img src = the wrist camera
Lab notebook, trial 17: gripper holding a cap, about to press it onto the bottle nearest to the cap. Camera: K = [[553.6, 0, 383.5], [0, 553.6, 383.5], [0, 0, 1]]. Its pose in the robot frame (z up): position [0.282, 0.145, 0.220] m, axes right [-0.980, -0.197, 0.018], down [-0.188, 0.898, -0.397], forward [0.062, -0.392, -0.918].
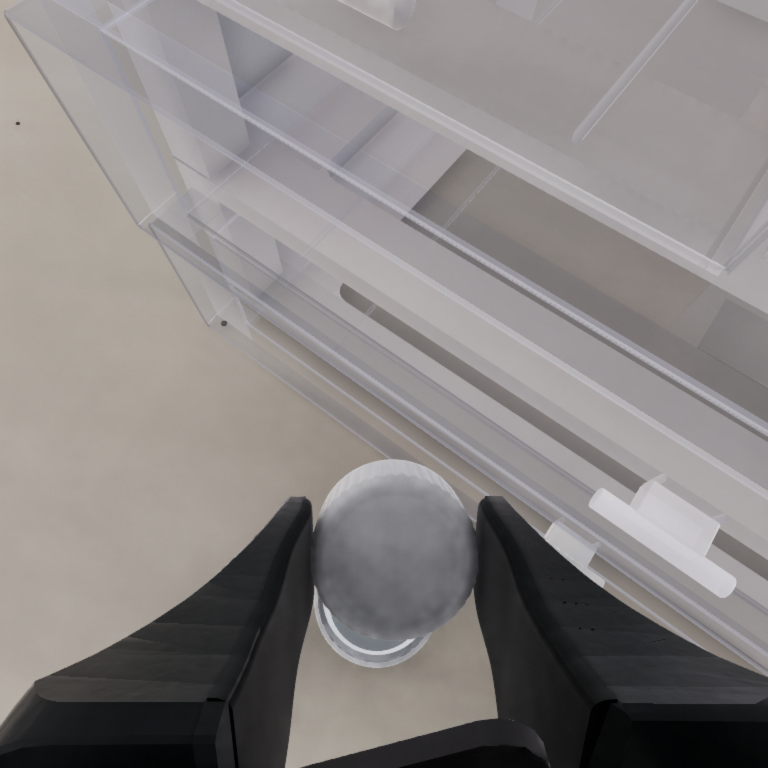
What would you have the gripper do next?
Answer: Tilt the cap's rear end 27 deg up in the image, pivoting on its lower end. Move the cap 3.3 mm left and 13.1 mm down in the image. Then push it straight on.
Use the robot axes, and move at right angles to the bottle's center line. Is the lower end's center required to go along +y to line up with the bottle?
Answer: Yes
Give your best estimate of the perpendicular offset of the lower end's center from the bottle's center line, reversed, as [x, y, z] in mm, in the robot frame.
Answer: [0.6, 13.5, 0.0]
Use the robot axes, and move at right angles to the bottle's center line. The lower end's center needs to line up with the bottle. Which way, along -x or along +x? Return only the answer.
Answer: +x
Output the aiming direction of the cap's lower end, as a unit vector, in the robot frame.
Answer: [0.09, -0.44, -0.89]
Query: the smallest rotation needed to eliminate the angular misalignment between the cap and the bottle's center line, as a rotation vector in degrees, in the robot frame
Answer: [26, 6, 0]
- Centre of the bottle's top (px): (377, 593)
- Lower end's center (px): (392, 532)
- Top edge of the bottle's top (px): (377, 531)
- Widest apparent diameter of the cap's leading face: 149 px
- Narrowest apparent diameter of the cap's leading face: 145 px
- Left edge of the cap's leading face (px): (317, 531)
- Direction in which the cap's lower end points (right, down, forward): [-0.02, -0.06, 1.00]
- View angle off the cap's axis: 18 deg
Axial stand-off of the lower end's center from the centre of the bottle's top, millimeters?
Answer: Can't tell exactly from nearly end-on: roughly 13 to 29 mm. A side view would help.
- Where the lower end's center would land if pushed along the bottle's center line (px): (390, 541)
